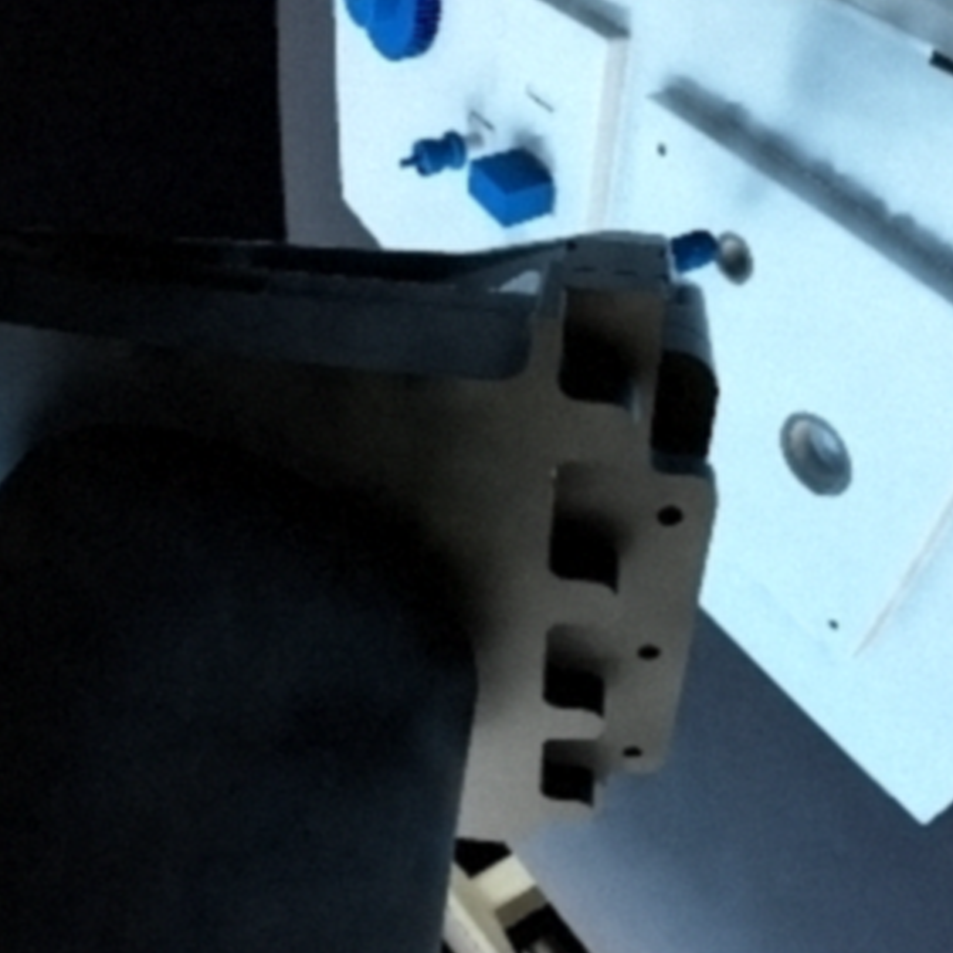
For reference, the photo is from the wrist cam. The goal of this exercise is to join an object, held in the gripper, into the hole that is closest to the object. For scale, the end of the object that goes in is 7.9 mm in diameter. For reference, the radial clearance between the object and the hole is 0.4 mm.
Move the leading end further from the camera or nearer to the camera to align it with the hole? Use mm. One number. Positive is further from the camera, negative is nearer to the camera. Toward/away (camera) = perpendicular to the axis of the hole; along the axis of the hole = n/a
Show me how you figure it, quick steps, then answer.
Leading end at (704, 246), hole at (733, 258)
Gap along the axis ≈ 10.9 mm
Pushed straight in, it lands at (739, 233)
Its miss has a component of 15.5 px nearer to the camera
Scale that way ≈ 2.9 px/mm
Offset = 15.5 / 2.9 = 5.3 mm
Final answer: 5.3
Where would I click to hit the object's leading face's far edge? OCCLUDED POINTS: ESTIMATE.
(691, 251)
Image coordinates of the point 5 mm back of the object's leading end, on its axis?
(689, 252)
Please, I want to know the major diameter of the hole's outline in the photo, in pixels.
39
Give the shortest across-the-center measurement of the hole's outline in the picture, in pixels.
25
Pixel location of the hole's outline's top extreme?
(725, 240)
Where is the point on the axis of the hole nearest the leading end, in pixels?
(697, 272)
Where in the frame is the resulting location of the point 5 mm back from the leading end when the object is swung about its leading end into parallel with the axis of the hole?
(687, 253)
